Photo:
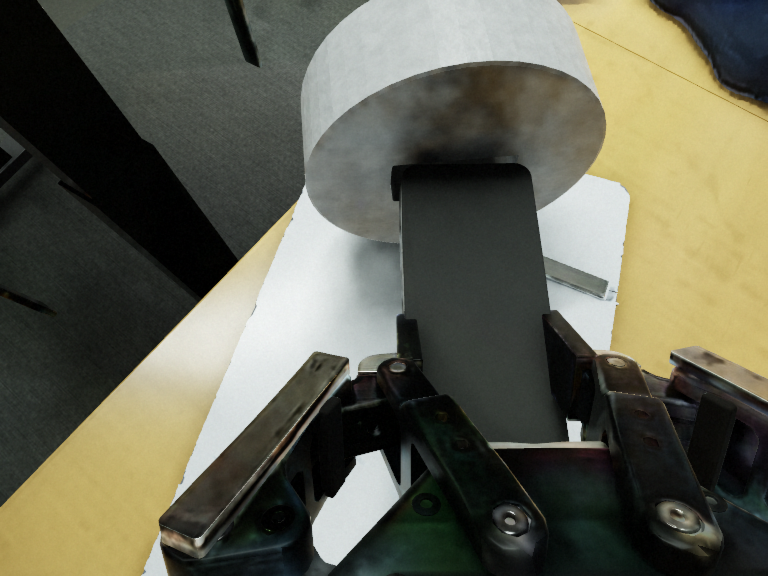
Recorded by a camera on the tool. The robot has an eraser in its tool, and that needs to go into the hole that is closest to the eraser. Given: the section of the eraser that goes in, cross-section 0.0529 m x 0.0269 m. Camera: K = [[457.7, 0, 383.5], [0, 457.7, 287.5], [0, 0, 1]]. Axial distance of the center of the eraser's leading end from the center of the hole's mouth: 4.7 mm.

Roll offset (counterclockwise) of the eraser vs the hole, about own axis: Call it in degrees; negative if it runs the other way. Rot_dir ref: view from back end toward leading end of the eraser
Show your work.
Across its leading end, its midline runs from (405,181) to (515,179)
Matched to the hole, that would run from (405,180) to (514,179)
So it's rolled about 1° counterclockwise
Answer: 1
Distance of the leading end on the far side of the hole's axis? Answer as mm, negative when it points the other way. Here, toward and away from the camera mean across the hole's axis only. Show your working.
Leading end at (460,180), hole at (451,179)
Gap along the axis ≈ 4.7 mm
Pushed straight in, it lands at (458,170)
Its miss has a component of 6.9 px toward the camera
Scale that way ≈ 1.26 px/mm
Offset = 6.9 / 1.26 = 5.5 mm
Answer: -5.5
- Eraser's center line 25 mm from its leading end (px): (464,233)
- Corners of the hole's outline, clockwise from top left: (391,165), (520,154), (503,191), (389,202)
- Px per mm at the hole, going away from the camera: 1.2
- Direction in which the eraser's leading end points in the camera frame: [-0.01, -0.94, 0.33]
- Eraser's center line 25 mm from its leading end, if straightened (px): (470,232)
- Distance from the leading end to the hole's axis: 6.7 mm
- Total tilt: 5 degrees
